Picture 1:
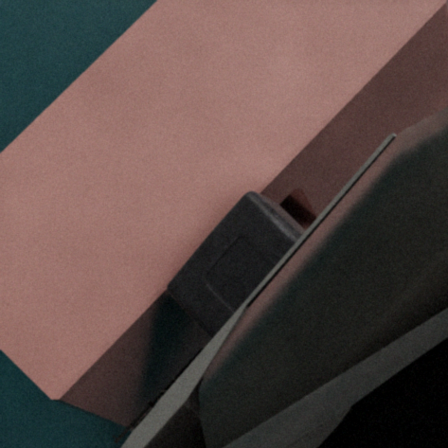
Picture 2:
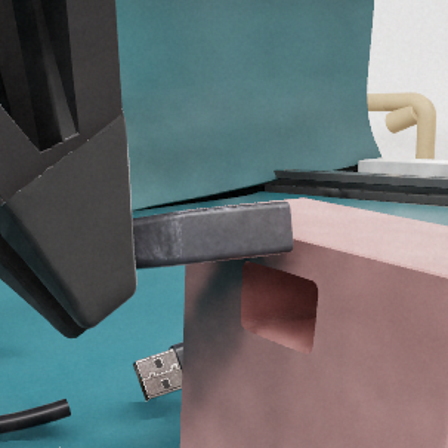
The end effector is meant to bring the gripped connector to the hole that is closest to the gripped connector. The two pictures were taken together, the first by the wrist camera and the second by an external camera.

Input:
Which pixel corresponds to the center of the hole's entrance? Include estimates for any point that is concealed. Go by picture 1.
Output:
(257, 257)

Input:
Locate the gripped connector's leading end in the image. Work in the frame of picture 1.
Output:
(220, 243)

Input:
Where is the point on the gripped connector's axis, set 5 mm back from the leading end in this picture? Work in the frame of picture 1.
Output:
(245, 268)

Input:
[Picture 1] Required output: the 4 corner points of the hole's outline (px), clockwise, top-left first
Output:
(298, 183), (320, 220), (219, 326), (186, 299)

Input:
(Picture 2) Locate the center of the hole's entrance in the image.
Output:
(276, 306)

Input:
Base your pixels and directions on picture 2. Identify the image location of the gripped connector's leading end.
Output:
(266, 230)

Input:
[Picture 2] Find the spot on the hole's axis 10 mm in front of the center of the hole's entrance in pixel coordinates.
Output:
(233, 313)

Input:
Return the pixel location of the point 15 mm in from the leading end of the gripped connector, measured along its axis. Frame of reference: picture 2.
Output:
(195, 237)

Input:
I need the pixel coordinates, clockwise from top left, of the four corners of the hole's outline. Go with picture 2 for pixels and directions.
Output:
(243, 258), (319, 281), (313, 357), (239, 327)

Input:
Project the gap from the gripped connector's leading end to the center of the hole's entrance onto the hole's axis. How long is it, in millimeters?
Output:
1.4 mm

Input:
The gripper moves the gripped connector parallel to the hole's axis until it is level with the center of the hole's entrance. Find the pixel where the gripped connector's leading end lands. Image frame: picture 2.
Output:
(272, 229)

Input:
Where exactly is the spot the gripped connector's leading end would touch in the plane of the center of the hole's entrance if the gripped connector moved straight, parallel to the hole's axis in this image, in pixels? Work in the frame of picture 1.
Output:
(213, 236)

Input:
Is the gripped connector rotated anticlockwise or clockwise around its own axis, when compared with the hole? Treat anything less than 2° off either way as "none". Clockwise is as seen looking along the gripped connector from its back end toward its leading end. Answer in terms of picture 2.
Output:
anticlockwise

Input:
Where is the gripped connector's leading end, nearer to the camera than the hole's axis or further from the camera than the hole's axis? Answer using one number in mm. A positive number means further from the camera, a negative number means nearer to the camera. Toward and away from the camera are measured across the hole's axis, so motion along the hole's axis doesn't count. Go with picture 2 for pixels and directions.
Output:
-1.3

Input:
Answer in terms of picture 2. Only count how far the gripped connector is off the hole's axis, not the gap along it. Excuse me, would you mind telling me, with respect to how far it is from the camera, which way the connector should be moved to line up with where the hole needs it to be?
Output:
Farther from the camera

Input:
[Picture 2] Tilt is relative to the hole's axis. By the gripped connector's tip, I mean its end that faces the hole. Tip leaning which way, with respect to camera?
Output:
Toward the camera.

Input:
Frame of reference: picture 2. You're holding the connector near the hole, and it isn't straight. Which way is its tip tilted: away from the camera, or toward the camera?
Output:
toward
